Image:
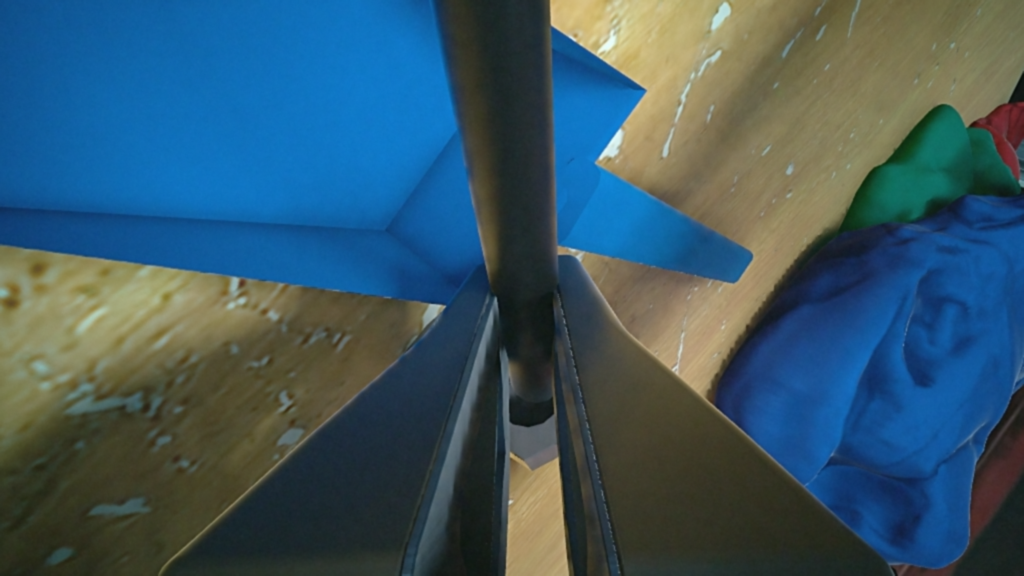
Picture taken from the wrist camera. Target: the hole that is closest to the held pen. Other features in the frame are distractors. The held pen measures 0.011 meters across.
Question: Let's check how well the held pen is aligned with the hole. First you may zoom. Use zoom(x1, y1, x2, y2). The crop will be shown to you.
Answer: zoom(460, 310, 650, 500)
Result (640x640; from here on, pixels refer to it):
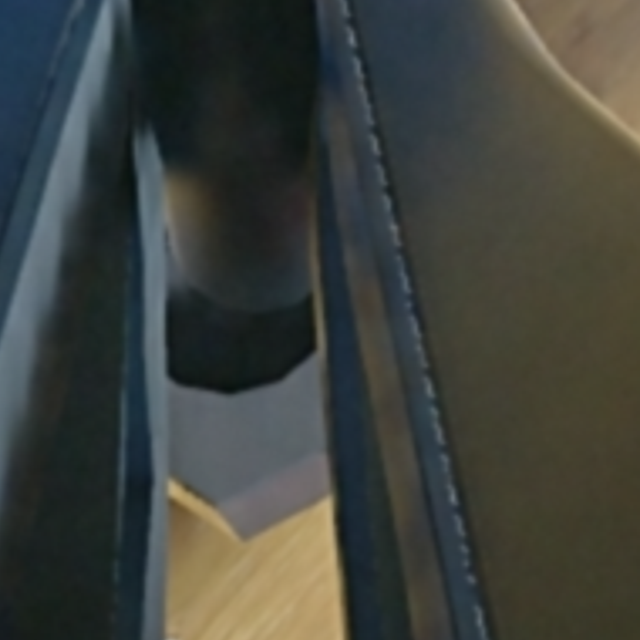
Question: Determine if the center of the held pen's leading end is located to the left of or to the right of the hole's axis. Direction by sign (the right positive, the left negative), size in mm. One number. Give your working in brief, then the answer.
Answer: Leading end at x=257, y=236, hole at x=227, y=278
Gap along the axis ≈ 2.0 mm
Pushed straight in, it lands at x=260, y=244
Its miss has a component of 33.2 px to the right
Scale that way ≈ 15.51 px/mm
Offset = 33.2 / 15.51 = 2.1 mm
Answer: +2.1
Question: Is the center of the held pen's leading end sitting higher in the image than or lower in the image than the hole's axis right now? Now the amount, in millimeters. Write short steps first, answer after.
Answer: Leading end at x=257, y=236, hole at x=227, y=278
Gap along the axis ≈ 2.0 mm
Pushed straight in, it lands at x=260, y=244
Its miss has a component of 33.2 px toward the top of the picture
Scale that way ≈ 15.31 px/mm
Offset = 33.2 / 15.31 = 2.2 mm
Answer: higher, 2.2 mm
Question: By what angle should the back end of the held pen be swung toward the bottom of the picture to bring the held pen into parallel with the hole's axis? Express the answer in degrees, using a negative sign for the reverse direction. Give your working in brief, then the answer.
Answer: Leading end at x=257, y=236
20 mm back along its center line: x=241, y=102
If it were straight, that would be at x=227, y=148
The difference has a component of 46.6 px toward the top of the picture
At about 17.34 px/mm, that's 46.6 / 17.34 = 2.7 mm
Its back end leans asin(2.7 / 20) = 8° that way, so its leading end points toward the bottom of the picture
Answer: +8
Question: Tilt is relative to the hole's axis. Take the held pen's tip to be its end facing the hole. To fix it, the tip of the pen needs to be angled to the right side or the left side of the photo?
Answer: It needs to be angled to the right side.
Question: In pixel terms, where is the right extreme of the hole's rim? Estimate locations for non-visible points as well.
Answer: x=343, y=275
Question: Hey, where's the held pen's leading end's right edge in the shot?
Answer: x=344, y=235
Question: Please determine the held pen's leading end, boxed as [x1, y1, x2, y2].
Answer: [173, 159, 342, 317]
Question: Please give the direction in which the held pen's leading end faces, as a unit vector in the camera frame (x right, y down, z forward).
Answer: [0.08, 0.50, 0.86]
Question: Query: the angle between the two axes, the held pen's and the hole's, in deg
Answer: 8°
